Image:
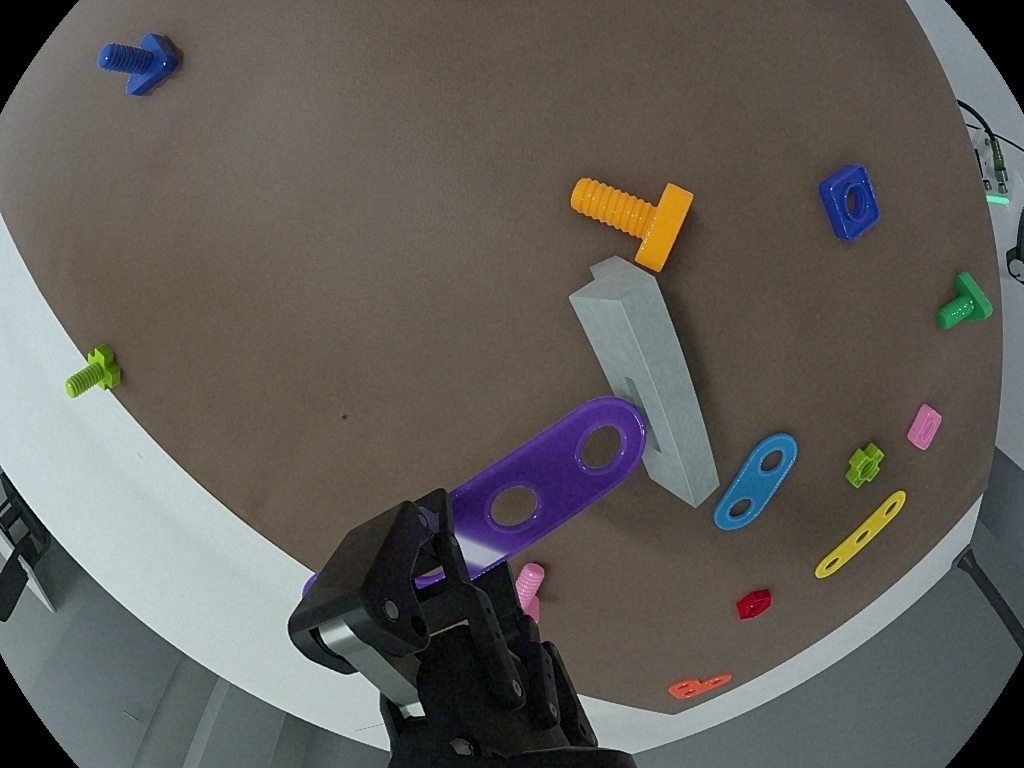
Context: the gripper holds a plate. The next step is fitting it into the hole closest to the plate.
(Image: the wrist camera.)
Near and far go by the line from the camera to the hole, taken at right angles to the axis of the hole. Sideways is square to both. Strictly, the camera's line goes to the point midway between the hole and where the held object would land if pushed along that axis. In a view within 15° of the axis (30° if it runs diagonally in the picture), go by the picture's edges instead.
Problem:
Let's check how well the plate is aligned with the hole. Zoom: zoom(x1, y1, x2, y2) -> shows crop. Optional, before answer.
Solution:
zoom(440, 280, 700, 540)
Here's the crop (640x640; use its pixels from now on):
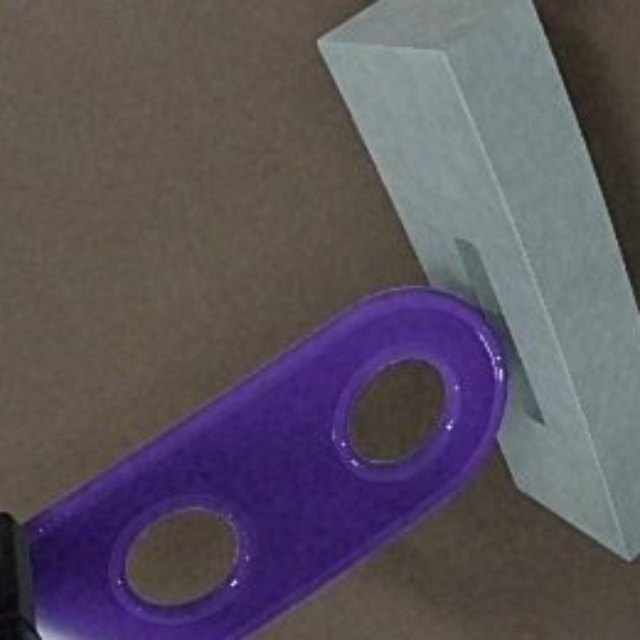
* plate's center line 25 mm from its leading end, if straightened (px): (407, 412)
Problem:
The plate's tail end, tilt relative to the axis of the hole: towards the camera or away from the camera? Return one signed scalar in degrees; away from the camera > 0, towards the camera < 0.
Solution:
4
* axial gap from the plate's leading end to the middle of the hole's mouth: 0.001 m
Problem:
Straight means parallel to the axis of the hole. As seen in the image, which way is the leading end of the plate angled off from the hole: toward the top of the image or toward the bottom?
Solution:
bottom
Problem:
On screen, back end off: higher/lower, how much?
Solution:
Higher, 3°
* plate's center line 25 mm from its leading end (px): (402, 408)
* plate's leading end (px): (498, 339)
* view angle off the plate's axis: 71°
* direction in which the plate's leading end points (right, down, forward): [0.84, -0.54, 0.10]
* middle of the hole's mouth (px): (502, 336)
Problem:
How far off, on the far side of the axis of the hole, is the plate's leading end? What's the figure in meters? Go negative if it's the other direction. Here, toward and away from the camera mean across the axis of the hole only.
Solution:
0.000
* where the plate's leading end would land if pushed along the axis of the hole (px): (501, 336)
